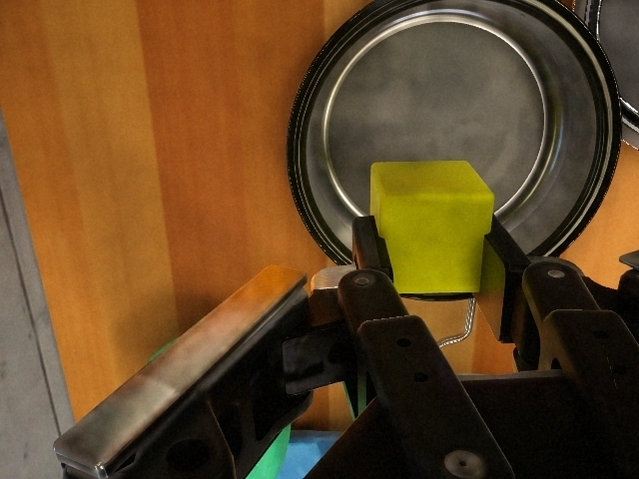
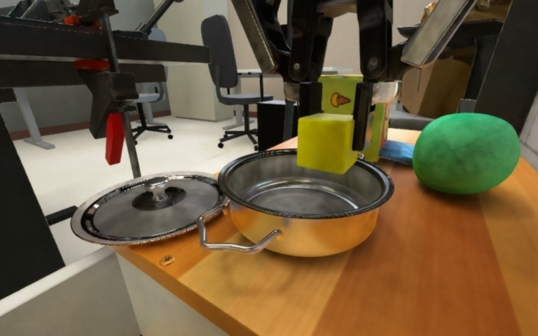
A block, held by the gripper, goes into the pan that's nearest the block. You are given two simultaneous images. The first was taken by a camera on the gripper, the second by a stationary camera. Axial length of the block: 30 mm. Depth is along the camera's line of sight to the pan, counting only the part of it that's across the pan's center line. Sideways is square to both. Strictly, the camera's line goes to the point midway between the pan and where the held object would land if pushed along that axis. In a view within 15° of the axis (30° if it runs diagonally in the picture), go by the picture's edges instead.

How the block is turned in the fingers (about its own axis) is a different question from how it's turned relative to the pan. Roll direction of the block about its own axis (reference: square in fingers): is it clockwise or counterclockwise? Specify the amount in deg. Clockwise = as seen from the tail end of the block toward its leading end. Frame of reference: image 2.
clockwise, 1.2°
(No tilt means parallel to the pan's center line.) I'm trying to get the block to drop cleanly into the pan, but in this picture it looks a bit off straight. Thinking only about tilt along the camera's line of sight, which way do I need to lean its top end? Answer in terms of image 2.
Toward the camera
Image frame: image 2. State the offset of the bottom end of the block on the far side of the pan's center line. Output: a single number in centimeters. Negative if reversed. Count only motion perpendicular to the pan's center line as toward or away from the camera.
0.99
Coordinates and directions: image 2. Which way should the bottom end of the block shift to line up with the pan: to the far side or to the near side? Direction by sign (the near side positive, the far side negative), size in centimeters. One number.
0.99
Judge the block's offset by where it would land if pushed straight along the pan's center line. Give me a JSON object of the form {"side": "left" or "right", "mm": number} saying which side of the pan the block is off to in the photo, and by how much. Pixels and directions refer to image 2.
{"side": "right", "mm": 15.0}
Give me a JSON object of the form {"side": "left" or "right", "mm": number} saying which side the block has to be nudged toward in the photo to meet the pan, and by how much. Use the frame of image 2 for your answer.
{"side": "left", "mm": 15.0}
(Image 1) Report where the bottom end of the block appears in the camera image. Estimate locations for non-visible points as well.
x=417, y=205
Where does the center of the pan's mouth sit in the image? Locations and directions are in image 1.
x=452, y=156
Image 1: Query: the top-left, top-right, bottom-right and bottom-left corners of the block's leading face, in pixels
x=370, y=161, x=468, y=159, x=460, y=247, x=369, y=248
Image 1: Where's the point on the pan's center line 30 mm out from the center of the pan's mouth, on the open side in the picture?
x=476, y=187
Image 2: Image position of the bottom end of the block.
x=327, y=164
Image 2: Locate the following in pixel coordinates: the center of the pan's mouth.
x=301, y=171
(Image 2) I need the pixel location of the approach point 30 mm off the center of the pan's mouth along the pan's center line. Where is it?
x=304, y=122
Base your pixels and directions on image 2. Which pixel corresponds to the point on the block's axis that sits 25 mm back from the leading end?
x=330, y=124
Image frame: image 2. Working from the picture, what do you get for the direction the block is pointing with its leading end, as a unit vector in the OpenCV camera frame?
[0.01, 0.94, 0.33]
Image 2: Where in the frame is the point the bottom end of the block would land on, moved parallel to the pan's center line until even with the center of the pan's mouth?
x=326, y=167
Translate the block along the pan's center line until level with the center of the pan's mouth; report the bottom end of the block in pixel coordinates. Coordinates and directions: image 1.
x=415, y=203
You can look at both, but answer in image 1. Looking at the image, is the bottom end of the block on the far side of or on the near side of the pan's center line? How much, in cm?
far side, 0.73 cm
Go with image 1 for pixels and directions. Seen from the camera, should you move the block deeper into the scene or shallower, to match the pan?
Shallower
